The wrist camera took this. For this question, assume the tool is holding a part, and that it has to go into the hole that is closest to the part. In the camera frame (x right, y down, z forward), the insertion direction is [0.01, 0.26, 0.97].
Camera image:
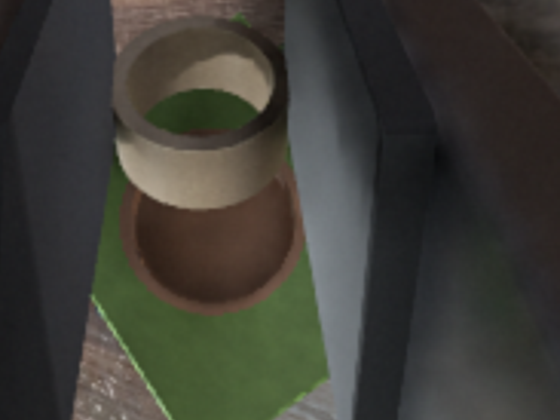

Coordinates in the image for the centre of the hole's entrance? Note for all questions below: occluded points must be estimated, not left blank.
(213, 218)
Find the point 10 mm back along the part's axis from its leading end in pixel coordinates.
(200, 84)
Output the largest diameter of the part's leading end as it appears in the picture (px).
170 px
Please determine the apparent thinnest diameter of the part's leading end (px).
132 px
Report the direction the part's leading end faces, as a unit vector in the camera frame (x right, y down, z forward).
[0.01, 0.64, 0.77]
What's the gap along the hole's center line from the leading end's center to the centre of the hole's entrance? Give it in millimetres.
Can't tell exactly from nearly end-on: roughly 21 to 35 mm. A look from the side would settle it.
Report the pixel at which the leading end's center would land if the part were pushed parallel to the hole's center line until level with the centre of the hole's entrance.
(210, 188)
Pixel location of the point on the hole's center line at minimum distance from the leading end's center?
(206, 178)
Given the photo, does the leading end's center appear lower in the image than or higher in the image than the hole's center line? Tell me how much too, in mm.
Higher, 4.8 mm
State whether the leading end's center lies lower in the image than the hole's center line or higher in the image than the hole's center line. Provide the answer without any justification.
Higher
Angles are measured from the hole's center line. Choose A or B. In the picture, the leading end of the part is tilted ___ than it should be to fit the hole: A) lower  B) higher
A
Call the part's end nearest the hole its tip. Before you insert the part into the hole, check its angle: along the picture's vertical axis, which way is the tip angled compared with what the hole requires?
Down
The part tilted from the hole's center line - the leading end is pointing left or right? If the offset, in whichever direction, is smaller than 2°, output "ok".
ok
